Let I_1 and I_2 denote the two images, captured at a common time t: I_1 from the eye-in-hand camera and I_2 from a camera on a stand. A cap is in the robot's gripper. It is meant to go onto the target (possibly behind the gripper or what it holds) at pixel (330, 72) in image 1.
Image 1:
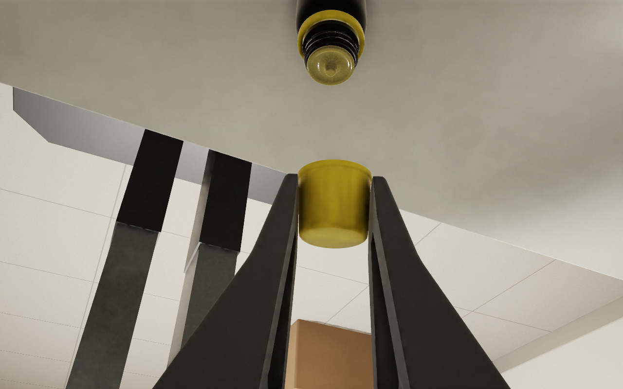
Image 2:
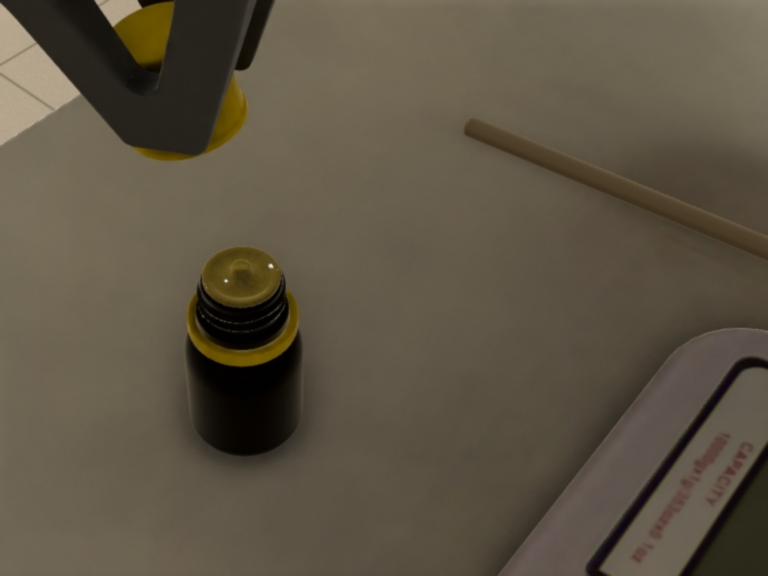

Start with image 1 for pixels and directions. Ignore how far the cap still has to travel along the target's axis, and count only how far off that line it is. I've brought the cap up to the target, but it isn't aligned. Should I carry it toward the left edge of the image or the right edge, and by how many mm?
The left edge, 1.5 mm
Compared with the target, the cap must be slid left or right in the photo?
Left
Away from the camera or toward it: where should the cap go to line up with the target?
Toward it
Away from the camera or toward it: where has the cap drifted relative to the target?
Away from it
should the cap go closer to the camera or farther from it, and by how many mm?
closer to the camera, 8.2 mm
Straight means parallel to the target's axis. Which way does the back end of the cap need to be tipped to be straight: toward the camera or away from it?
The back end needs to be tipped toward the camera.
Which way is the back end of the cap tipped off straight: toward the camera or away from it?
The back end is tipped away from the camera.
